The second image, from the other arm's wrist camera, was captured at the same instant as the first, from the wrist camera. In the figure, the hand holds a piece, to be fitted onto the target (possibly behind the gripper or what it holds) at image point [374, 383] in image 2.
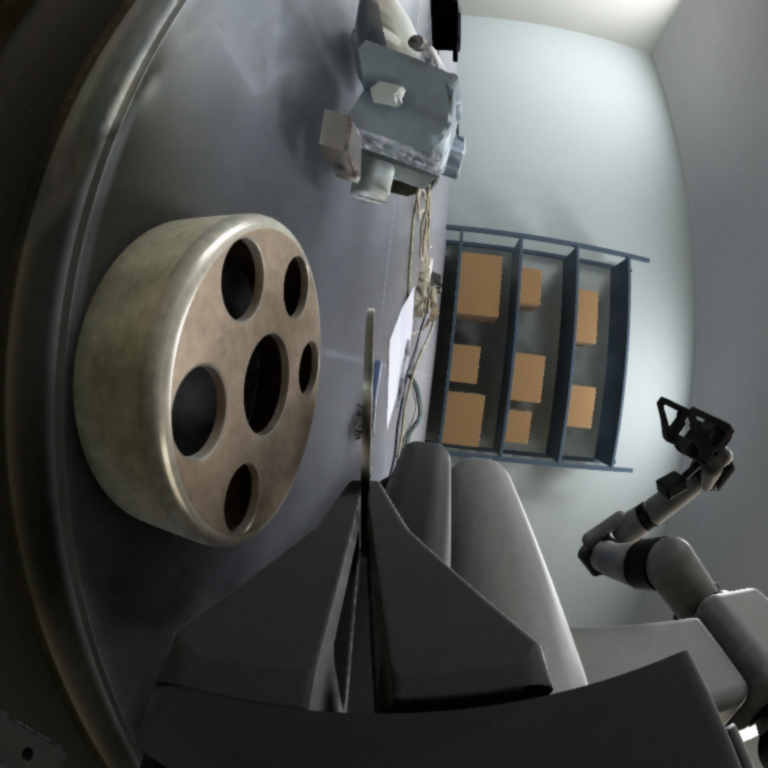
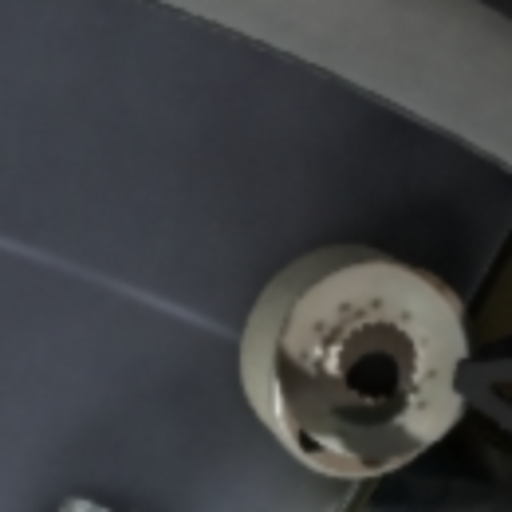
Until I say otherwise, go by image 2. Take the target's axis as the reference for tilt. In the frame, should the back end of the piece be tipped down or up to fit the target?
up
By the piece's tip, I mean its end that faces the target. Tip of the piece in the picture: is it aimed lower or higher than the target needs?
higher
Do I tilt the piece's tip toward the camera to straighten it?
Yes.
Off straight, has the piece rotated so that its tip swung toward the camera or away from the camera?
Away from the camera
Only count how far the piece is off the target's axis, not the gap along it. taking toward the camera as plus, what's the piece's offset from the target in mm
+32.0 mm
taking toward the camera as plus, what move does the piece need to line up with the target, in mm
-32.0 mm
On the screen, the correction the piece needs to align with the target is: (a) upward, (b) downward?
(b) downward
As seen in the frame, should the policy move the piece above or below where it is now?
Below
